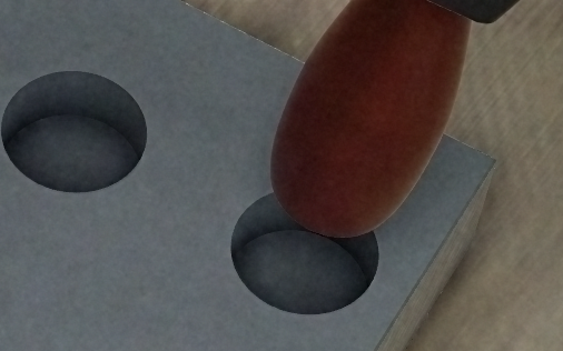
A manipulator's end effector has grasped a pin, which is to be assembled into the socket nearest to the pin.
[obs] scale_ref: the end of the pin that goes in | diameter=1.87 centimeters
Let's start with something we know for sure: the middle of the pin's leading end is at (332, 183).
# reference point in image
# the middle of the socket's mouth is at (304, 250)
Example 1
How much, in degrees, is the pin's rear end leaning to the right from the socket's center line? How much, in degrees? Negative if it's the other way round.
7.5

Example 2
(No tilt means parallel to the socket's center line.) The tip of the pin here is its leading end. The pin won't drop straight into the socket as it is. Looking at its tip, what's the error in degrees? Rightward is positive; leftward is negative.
-7.5°

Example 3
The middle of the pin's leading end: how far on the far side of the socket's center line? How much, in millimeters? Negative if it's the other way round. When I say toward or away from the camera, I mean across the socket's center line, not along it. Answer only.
0

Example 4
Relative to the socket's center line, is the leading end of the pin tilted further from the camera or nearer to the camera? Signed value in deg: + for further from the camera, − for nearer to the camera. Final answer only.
0.5

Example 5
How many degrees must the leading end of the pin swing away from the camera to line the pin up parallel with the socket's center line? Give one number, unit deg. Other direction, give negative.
-0.5

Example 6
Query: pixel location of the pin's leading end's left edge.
(268, 164)

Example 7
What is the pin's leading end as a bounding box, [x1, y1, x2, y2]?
[267, 125, 396, 241]

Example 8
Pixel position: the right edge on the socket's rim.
(377, 266)

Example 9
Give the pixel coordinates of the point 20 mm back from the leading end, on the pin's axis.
(373, 99)

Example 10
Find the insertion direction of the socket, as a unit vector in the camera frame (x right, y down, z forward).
[-0.06, 0.50, 0.87]

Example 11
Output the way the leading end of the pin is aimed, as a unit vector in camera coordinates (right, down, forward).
[-0.18, 0.46, 0.87]

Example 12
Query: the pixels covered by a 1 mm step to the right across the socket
7.7

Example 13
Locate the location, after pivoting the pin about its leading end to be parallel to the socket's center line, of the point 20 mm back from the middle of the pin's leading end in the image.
(352, 93)

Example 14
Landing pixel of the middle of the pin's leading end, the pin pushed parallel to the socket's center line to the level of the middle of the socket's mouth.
(316, 255)
